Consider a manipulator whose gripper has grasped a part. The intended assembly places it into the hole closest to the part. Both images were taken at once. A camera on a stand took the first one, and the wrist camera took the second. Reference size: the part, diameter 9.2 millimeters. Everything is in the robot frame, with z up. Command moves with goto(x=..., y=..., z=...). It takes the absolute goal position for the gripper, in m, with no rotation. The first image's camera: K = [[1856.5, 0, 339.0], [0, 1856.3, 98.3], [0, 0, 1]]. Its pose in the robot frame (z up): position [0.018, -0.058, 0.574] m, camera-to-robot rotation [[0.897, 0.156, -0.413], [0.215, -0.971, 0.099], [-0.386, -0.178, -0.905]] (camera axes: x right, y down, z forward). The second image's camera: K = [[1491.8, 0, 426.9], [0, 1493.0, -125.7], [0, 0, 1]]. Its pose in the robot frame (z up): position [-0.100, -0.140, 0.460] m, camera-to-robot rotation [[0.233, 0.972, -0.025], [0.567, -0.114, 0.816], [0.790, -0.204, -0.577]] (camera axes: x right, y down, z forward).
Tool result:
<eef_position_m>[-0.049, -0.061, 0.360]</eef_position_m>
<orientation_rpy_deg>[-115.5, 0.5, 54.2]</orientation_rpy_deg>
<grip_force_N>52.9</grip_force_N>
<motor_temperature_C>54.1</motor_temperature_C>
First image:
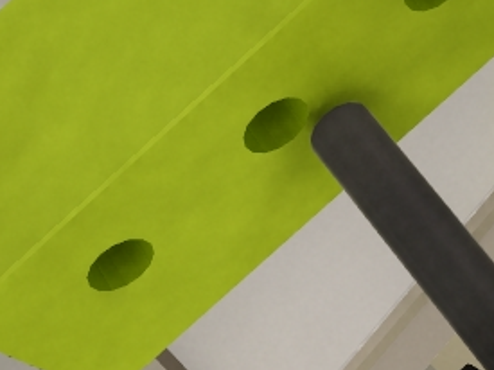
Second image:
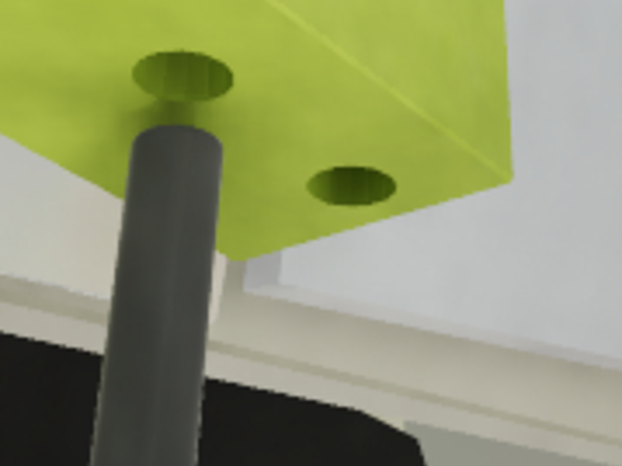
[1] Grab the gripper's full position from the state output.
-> [-0.049, -0.061, 0.360]
